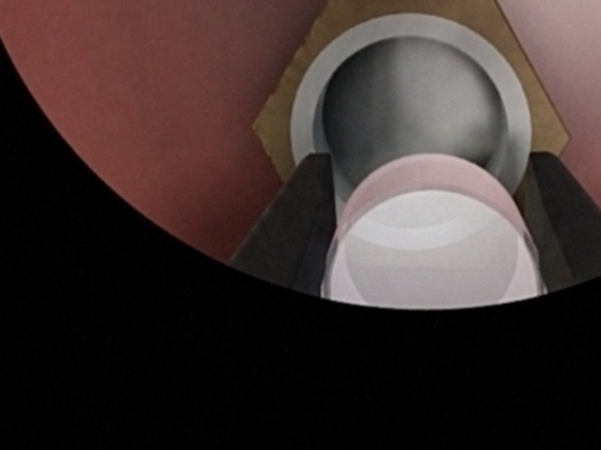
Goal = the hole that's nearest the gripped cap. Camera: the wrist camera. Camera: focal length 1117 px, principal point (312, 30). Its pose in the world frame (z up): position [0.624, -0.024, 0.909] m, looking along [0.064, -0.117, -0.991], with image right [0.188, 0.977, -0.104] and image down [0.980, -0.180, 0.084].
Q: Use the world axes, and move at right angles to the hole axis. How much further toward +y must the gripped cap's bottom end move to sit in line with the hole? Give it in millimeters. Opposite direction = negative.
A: 0
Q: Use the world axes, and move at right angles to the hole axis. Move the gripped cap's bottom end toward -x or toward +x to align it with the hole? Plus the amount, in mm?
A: 14 mm -x
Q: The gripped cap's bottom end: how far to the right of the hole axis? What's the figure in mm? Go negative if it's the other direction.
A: 3
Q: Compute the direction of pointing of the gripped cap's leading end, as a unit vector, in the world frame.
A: [0.05, -0.02, -1.00]
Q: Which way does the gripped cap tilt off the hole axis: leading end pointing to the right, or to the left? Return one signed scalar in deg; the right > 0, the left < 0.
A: -1
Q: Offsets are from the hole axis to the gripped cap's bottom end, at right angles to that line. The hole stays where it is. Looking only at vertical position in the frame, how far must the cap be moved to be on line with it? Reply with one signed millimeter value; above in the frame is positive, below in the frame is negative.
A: +14 mm
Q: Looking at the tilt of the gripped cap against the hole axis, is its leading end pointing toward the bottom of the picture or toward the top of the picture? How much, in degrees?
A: 3° down
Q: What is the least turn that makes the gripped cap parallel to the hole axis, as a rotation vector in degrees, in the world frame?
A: [1, 3, 0]
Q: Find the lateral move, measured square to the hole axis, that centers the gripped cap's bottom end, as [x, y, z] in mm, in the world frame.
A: [-14.0, -0.4, 0.0]
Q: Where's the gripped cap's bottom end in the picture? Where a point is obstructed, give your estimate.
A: (430, 246)
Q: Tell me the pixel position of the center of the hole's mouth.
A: (409, 132)
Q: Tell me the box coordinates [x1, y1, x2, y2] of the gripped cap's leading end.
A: [337, 153, 525, 339]
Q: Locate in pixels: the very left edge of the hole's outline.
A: (312, 131)
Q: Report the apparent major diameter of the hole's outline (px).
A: 197
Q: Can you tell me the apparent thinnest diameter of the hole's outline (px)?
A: 192
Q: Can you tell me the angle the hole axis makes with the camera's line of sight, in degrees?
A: 10
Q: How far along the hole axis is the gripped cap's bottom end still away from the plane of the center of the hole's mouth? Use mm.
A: Can't tell exactly from nearly end-on: about 0 to 17 mm. A side view would settle it.
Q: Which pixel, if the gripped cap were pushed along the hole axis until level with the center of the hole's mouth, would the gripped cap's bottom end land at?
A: (430, 228)
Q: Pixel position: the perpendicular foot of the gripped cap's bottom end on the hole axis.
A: (408, 145)
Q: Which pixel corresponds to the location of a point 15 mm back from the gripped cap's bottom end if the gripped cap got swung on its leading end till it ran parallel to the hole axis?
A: (430, 281)
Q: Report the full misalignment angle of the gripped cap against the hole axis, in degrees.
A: 3
